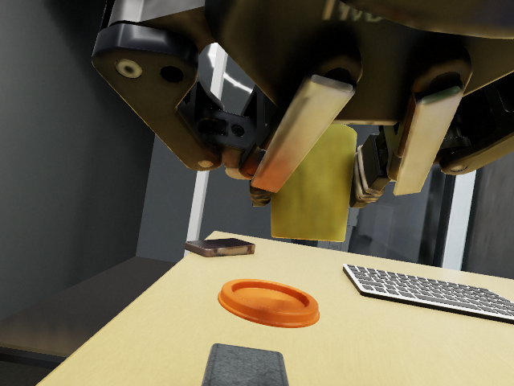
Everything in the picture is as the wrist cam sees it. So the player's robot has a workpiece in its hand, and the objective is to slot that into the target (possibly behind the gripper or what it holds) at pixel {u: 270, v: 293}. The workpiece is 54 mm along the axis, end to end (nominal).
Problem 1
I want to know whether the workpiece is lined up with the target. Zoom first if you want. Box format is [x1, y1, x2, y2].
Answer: [120, 80, 420, 380]
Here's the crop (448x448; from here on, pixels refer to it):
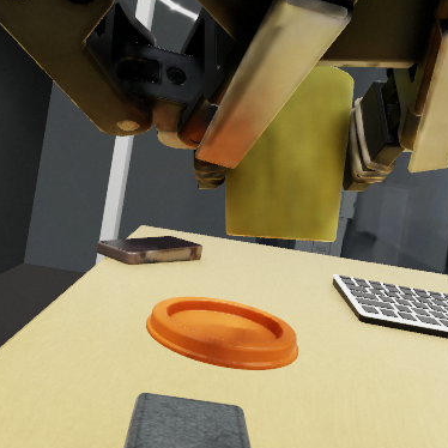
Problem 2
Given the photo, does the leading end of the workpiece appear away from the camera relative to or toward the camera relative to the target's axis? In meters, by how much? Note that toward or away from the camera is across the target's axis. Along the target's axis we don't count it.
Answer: Toward, 0.0005 m
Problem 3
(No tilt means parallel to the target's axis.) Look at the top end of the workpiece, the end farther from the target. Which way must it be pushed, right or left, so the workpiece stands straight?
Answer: Right
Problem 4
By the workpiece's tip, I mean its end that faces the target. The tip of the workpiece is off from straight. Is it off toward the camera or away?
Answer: toward
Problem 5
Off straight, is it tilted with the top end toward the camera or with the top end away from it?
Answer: Top away
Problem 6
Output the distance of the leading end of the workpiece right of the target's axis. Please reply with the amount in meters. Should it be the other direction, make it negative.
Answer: 0.0139
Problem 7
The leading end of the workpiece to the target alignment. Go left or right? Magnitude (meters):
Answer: Left, 0.0139 m
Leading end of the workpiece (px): (279, 238)
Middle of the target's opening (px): (224, 319)
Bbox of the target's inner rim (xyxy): [168, 300, 281, 342]
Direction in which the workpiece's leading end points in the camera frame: [-0.07, 0.99, -0.14]
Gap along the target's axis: 0.0305 m
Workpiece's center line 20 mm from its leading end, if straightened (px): (289, 179)
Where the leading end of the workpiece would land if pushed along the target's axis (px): (265, 327)
